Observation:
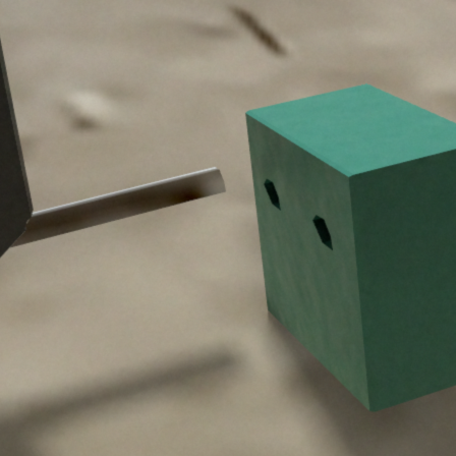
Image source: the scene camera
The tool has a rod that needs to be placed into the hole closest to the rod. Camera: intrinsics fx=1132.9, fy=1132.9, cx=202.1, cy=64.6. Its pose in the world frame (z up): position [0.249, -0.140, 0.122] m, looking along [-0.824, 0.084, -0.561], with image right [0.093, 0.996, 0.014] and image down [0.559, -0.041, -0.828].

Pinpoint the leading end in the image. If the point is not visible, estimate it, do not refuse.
(220, 179)
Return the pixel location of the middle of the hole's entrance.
(271, 192)
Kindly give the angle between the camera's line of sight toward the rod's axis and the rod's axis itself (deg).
72.9 degrees
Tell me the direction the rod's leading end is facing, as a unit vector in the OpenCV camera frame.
[0.93, -0.20, 0.30]
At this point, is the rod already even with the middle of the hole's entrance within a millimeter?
No
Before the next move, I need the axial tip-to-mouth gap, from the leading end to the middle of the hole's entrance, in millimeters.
5.5 mm
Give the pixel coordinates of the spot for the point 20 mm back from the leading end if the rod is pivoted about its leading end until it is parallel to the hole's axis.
(80, 213)
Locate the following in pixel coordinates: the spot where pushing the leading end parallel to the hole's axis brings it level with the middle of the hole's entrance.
(256, 170)
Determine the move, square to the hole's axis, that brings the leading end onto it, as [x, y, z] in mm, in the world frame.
[4.9, 1.4, 0.0]
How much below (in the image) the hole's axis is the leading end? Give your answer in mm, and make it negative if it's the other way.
-3.4
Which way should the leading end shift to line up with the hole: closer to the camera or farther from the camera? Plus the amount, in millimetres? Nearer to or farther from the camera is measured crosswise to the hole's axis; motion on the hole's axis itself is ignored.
Closer, 3.7 mm
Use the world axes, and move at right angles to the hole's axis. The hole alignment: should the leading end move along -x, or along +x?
+x
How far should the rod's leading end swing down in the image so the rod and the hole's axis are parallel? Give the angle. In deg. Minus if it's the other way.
0.3
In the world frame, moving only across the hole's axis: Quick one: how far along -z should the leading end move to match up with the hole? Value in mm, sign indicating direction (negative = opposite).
0.0
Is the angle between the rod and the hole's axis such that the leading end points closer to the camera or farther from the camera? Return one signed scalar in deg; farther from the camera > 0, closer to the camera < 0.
-0.6
